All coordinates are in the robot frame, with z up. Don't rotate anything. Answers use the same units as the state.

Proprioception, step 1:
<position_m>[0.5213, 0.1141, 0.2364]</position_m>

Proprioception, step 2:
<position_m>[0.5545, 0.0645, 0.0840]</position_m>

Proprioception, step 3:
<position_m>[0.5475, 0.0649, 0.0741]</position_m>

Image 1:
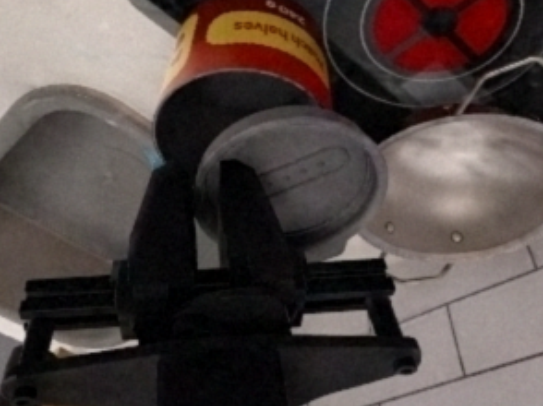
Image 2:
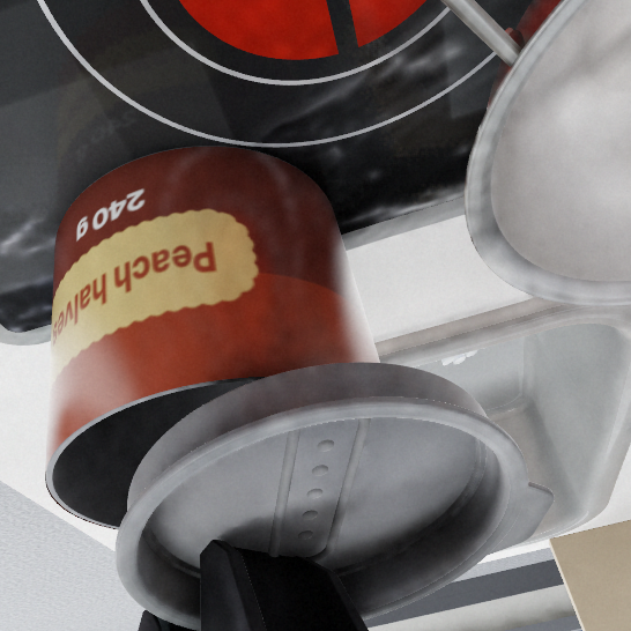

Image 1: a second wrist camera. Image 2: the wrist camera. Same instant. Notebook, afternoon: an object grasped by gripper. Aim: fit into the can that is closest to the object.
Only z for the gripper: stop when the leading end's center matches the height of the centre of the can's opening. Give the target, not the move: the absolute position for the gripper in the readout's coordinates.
[0.5475, 0.0649, 0.0648]
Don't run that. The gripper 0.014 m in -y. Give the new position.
[0.5475, 0.0509, 0.0741]
